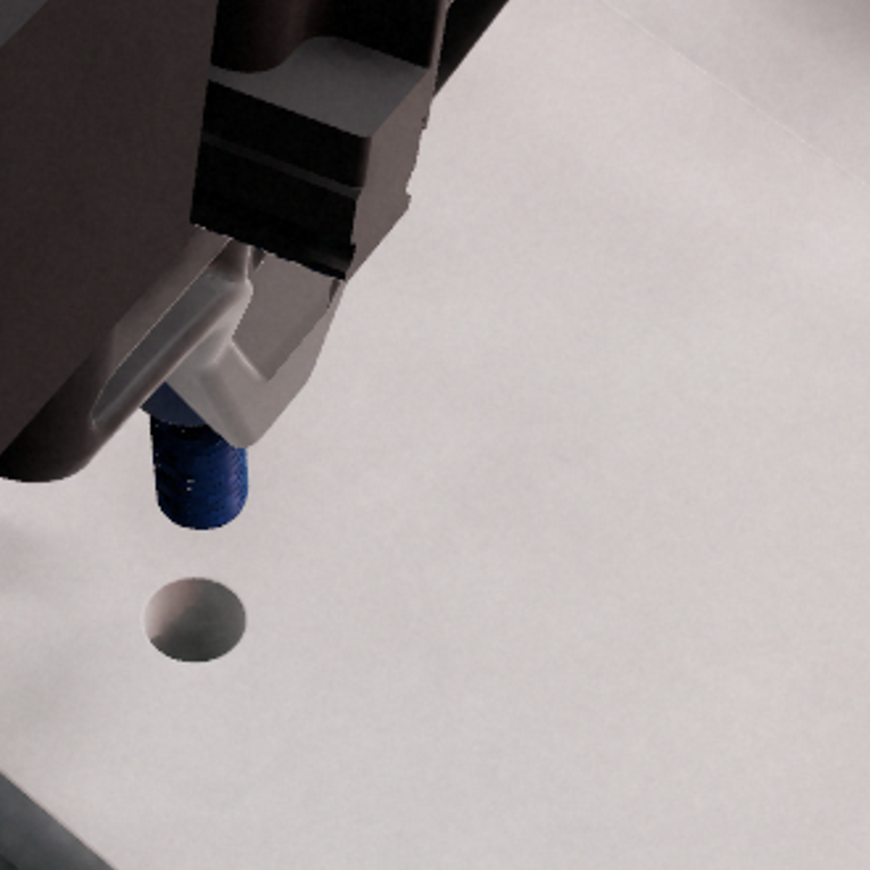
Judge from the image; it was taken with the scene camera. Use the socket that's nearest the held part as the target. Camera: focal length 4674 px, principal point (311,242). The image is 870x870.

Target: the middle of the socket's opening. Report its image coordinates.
(194,619)

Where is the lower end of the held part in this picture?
(202,495)

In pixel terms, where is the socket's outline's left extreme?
(143,619)

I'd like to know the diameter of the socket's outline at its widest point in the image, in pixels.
101 px

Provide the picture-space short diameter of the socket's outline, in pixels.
83 px

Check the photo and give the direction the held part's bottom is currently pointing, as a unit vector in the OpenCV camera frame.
[0.02, 0.58, 0.81]

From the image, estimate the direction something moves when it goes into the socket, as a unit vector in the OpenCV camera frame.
[-0.02, 0.63, 0.77]

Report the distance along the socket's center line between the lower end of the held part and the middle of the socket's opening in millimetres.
16.5 mm

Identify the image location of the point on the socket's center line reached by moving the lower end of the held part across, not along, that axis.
(195,511)

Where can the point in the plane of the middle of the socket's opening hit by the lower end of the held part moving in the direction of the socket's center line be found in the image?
(201,603)

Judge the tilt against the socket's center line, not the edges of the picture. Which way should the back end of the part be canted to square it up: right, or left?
It should be canted right.

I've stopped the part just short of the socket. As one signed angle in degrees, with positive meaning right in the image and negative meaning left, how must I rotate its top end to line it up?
3°

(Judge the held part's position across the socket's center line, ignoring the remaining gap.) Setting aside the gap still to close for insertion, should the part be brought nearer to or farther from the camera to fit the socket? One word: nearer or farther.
nearer

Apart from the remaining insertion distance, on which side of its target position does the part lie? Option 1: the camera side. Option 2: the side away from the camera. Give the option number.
2

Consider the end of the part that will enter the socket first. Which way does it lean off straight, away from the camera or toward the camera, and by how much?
Away from the camera, 3°

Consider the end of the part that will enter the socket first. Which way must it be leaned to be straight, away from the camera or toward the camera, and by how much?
Toward the camera, 3°
